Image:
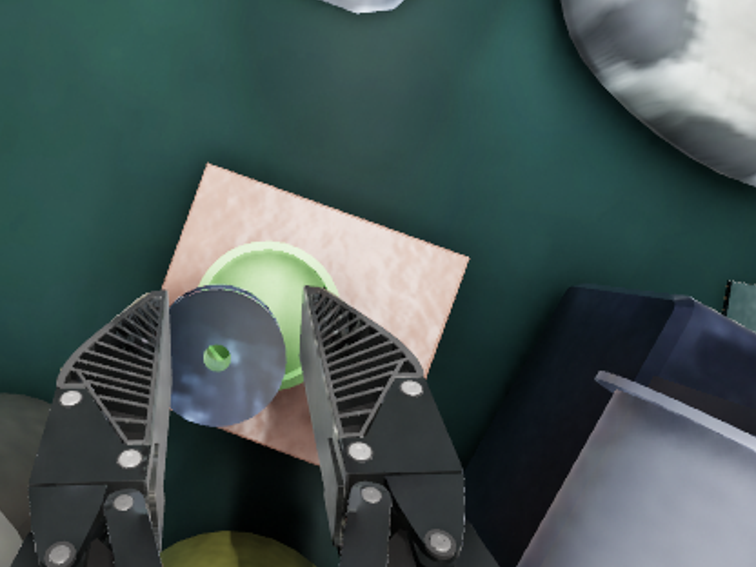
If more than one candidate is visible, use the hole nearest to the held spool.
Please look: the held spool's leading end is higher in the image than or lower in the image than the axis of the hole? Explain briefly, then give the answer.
Leading end at (218, 348), hole at (266, 316)
Gap along the axis ≈ 8.4 mm
Pushed straight in, it lands at (219, 343)
Its miss has a component of 28.0 px toward the bottom of the picture
Scale that way ≈ 3.07 px/mm
Offset = 28.0 / 3.07 = 9.1 mm
Answer: Lower
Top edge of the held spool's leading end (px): (218, 283)
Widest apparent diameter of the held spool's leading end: 129 px
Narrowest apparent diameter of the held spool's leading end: 127 px
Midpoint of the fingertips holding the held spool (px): (216, 321)
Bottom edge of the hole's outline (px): (266, 382)
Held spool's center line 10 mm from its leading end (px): (217, 354)
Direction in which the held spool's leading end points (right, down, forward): [0.02, -0.02, 1.00]
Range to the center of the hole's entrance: 22.3 cm
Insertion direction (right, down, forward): [0.04, 0.02, 1.00]
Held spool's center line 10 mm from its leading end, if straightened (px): (217, 353)
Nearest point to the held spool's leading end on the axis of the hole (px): (267, 319)
